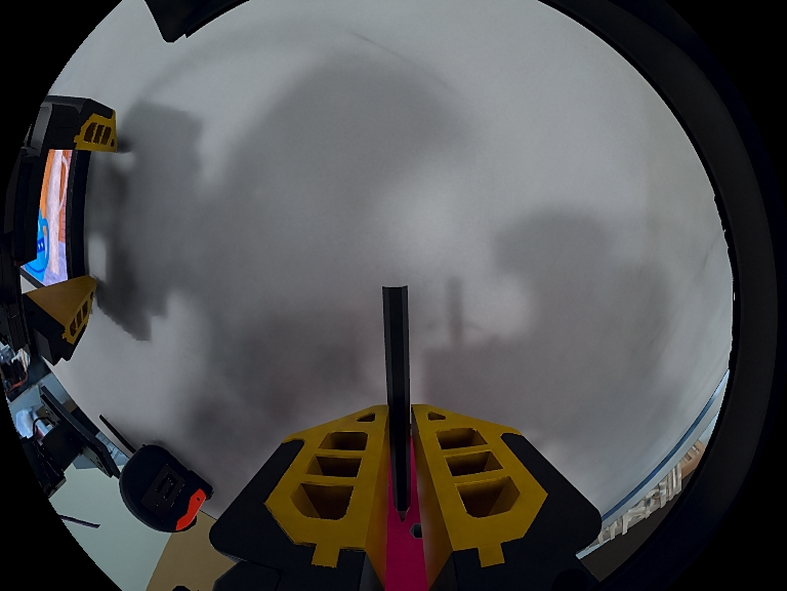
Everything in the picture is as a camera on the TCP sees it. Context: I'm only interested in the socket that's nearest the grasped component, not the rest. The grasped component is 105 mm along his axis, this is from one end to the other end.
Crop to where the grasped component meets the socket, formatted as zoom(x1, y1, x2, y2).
zoom(360, 450, 470, 560)
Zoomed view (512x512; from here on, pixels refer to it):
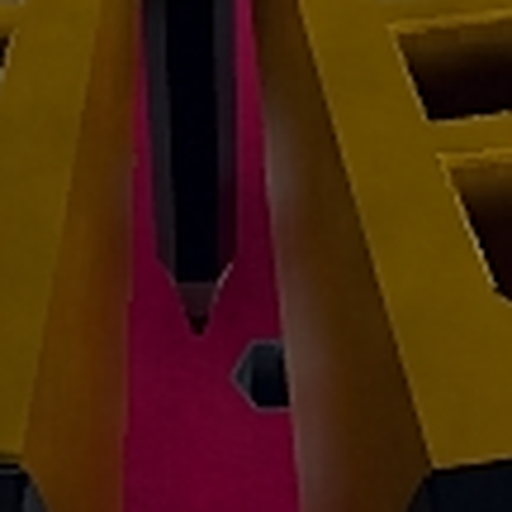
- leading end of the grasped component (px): (198, 331)
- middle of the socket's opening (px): (279, 374)
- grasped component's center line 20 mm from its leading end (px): (194, 209)
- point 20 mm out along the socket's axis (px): (288, 289)
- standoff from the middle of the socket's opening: 4.8 mm
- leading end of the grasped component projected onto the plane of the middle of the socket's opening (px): (198, 350)

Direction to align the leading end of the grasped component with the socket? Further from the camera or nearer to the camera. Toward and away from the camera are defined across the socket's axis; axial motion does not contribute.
nearer

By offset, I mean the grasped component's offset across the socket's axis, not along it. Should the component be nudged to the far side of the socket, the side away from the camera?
No

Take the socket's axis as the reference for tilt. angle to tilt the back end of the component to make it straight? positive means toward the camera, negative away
+9°

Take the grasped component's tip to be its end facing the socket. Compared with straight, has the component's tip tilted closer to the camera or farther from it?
Closer to the camera.
